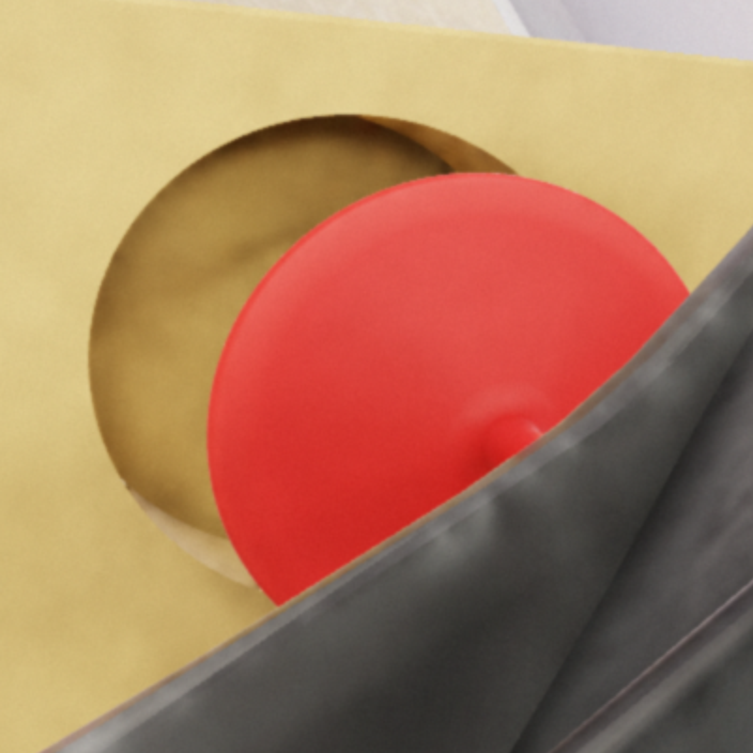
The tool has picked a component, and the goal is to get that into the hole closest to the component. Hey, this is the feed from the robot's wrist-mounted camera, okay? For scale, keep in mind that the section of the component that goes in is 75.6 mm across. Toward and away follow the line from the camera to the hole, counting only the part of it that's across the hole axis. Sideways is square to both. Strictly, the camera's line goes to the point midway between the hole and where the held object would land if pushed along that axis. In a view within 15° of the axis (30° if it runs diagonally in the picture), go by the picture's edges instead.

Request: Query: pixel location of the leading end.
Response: [486, 432]
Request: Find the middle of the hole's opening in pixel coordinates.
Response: [377, 370]
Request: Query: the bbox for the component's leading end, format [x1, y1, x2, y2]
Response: [204, 174, 710, 670]
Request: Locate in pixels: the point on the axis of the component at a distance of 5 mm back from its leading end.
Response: [499, 439]
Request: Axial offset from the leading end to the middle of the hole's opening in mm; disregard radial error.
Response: 25 mm
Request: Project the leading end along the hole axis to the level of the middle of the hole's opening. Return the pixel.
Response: [431, 402]
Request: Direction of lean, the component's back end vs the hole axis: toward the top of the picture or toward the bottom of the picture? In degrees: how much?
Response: 0°
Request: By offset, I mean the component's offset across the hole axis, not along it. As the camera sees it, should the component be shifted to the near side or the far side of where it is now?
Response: the near side
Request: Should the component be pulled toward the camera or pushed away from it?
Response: pulled
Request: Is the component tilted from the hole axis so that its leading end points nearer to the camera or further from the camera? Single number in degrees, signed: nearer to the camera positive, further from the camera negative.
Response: 1
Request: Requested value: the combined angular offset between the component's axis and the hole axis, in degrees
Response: 1°
